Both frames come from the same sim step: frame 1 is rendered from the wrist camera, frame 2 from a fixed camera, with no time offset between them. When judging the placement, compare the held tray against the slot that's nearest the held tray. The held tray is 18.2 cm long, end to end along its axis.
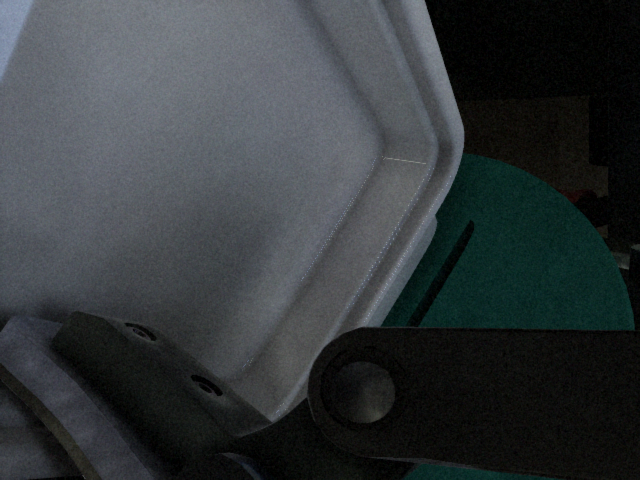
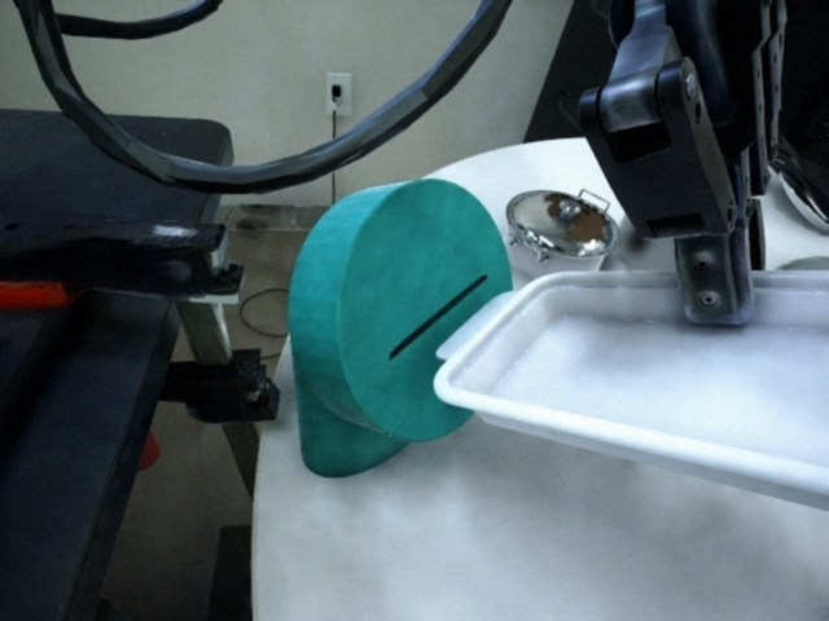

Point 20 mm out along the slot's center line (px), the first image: [394, 312]
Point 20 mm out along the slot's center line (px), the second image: [477, 314]
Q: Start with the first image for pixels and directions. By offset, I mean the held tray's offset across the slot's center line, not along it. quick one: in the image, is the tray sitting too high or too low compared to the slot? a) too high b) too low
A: a
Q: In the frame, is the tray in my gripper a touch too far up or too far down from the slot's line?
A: up
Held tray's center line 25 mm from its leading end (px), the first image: [361, 289]
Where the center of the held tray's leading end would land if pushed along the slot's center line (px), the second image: [445, 320]
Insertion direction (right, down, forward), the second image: [-0.72, -0.06, 0.70]
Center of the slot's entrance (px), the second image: [442, 311]
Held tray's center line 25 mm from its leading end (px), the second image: [513, 327]
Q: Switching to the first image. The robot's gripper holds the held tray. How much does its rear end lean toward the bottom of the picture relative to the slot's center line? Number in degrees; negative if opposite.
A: +1
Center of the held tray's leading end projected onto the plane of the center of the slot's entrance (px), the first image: [399, 317]
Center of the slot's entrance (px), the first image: [411, 325]
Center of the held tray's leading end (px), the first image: [388, 309]
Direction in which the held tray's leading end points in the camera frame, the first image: [0.39, 0.32, 0.87]
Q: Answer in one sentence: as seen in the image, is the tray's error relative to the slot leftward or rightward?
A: Its error is leftward.
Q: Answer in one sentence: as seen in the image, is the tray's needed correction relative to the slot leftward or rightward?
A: Its needed correction is rightward.
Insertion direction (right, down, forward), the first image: [0.39, 0.33, 0.86]
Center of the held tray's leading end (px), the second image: [466, 322]
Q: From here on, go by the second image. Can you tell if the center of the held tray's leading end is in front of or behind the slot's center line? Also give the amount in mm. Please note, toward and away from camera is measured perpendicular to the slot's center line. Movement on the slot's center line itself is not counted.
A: 2.6 mm behind
